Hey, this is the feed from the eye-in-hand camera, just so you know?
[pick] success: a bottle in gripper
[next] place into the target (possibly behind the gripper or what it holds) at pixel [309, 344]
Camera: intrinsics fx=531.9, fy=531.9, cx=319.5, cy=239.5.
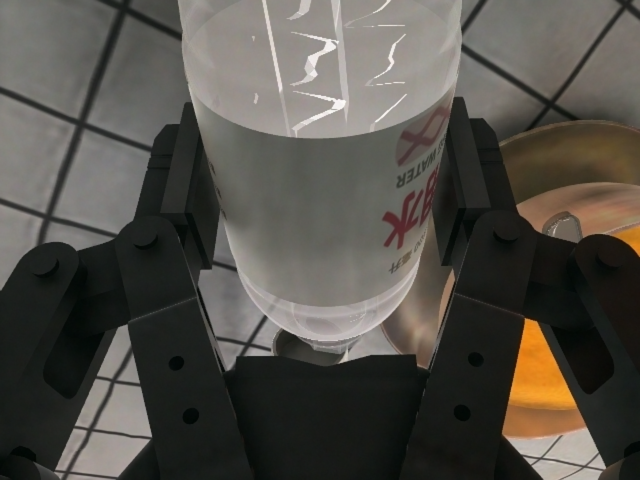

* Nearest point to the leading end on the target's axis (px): [308, 324]
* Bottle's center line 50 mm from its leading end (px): [330, 239]
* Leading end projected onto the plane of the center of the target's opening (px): [332, 344]
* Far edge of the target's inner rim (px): [309, 319]

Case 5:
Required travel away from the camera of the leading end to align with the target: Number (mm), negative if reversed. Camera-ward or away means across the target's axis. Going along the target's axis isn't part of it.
0
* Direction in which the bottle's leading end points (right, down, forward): [0.03, 0.63, 0.78]

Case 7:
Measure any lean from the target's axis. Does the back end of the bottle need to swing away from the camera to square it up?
Yes

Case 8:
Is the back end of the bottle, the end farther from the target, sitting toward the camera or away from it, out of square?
Toward the camera

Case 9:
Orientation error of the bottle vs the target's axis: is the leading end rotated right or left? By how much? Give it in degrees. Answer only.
Right, 0.8 degrees

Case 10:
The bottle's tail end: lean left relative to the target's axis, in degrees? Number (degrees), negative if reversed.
0.8
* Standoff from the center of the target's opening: 11 mm
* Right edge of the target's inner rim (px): [343, 343]
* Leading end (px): [332, 324]
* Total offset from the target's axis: 9 mm
